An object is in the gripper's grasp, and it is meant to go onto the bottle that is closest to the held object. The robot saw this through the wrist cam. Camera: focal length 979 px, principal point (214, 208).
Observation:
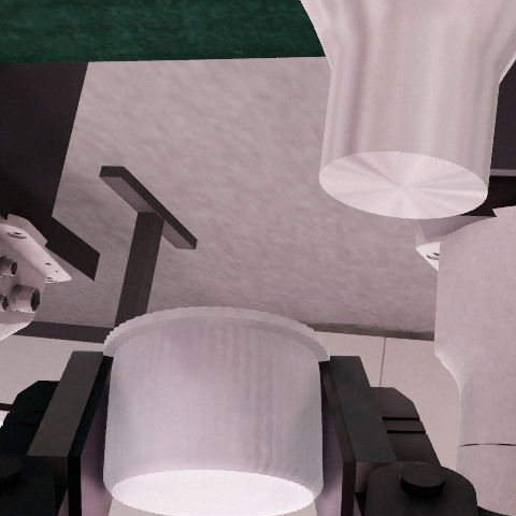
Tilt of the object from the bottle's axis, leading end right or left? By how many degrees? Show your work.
Leading end at (216, 352)
20 mm back along its center line: (212, 482)
If it were straight, that would be at (193, 484)
The difference has a component of 20.0 px right
At about 6.84 px/mm, that's 20.0 / 6.84 = 2.9 mm
Its rear end leans asin(2.9 / 20) = 8° that way, so its leading end points left
Answer: left, 8°
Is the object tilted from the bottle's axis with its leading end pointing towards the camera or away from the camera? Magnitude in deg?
away, 10°
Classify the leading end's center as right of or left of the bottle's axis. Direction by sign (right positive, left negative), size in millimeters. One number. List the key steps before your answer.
Leading end at (216, 352), bottle at (401, 188)
Gap along the axis ≈ 29.1 mm
Pushed straight on, it lands at (246, 179)
Its miss has a component of 155.0 px left
Scale that way ≈ 6.26 px/mm
Offset = 155.0 / 6.26 = 24.8 mm
Answer: -24.8
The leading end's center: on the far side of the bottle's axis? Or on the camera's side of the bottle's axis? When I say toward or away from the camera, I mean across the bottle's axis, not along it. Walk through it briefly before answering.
Leading end at (216, 352), bottle at (401, 188)
Gap along the axis ≈ 29.1 mm
Pushed straight on, it lands at (246, 179)
Its miss has a component of 12.4 px away from the camera
Scale that way ≈ 2.33 px/mm
Offset = 12.4 / 2.33 = 5.3 mm
Answer: far side
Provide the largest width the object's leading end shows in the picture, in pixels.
225 px
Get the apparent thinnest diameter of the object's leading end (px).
83 px
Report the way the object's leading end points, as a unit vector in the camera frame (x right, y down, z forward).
[0.03, -0.87, 0.50]
